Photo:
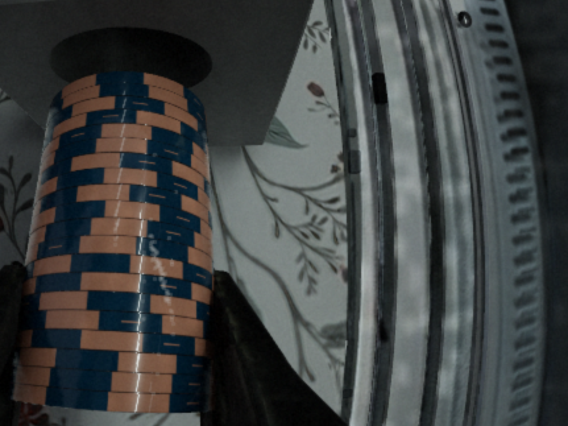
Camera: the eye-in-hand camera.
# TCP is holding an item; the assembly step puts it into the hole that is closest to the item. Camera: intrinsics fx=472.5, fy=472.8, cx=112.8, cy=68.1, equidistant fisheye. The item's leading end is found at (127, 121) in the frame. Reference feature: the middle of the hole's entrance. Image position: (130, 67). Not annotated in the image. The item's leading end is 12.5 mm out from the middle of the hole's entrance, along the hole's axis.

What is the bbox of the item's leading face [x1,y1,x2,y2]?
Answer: [49, 70, 205, 160]
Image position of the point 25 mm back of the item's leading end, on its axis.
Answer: (122, 213)
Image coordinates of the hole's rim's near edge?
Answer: (131, 27)
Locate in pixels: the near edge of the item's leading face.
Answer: (129, 70)
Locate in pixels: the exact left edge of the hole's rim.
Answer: (49, 64)
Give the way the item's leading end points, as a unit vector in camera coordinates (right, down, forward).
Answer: [0.06, -0.76, 0.65]
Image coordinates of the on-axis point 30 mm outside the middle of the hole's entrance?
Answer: (125, 186)
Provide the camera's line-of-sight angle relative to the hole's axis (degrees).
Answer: 65.5
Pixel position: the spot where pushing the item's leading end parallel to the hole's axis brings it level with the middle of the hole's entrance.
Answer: (129, 76)
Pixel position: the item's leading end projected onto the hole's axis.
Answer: (128, 114)
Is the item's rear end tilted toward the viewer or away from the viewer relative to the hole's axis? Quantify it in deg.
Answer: 16.0° toward
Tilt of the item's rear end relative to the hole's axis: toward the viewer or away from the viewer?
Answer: Toward
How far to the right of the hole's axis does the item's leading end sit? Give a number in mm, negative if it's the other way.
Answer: -0.2
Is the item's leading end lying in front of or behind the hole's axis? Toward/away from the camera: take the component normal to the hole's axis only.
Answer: Behind
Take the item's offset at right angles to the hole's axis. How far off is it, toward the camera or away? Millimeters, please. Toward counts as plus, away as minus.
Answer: -5.5 mm
